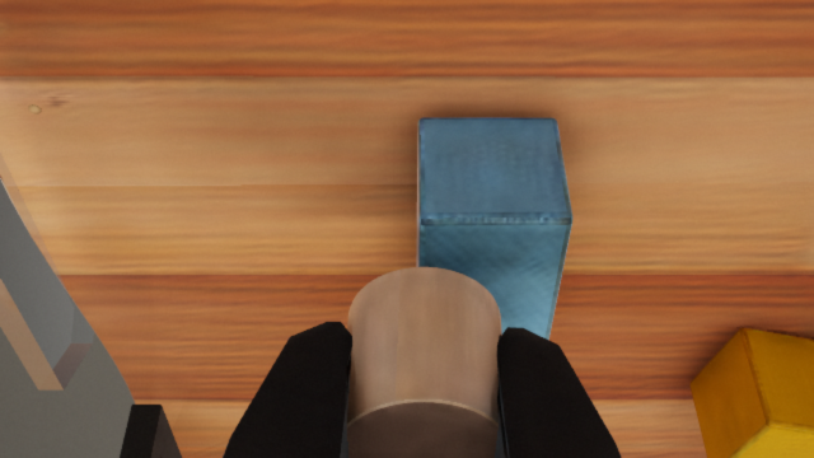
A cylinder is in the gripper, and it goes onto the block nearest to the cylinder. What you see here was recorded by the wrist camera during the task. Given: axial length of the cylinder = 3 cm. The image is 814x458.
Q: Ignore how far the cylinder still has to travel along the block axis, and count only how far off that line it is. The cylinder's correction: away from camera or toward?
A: Away from the camera.

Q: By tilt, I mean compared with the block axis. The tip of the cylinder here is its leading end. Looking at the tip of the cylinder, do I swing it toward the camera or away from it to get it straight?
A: Toward

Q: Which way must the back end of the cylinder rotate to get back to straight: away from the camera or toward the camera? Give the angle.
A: Away from the camera, 6°

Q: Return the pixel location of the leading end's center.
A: (424, 318)

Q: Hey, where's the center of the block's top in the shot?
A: (486, 318)

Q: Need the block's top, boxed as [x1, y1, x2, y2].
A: [416, 219, 575, 395]

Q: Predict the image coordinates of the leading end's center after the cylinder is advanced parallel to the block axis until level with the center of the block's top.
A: (423, 281)
